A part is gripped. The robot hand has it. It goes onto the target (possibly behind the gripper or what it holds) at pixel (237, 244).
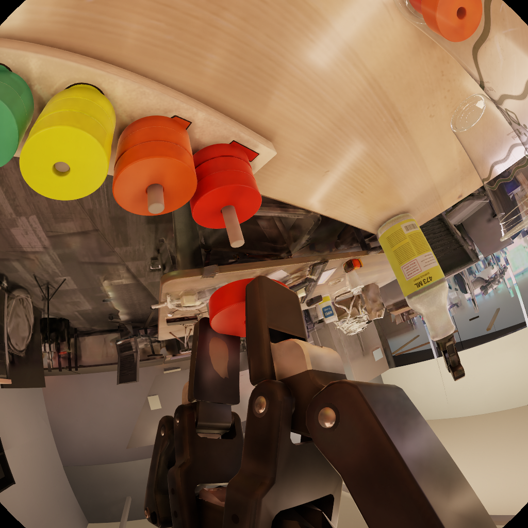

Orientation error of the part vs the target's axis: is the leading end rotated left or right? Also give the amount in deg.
Right, 7°

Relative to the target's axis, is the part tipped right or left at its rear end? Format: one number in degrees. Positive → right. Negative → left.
-7

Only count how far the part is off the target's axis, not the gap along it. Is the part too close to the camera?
No.

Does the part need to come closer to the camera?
Yes.

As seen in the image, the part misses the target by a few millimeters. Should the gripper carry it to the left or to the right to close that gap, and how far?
To the right, 1.8 mm

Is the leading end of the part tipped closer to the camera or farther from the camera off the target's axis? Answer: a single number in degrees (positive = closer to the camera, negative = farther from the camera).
-16

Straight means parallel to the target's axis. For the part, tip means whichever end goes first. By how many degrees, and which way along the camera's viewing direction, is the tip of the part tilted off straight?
16° away from the camera
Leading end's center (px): (250, 300)
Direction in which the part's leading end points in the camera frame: [-0.16, -0.78, 0.60]
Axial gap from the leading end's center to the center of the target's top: 27.4 mm
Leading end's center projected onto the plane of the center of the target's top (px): (234, 247)
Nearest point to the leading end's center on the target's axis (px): (253, 298)
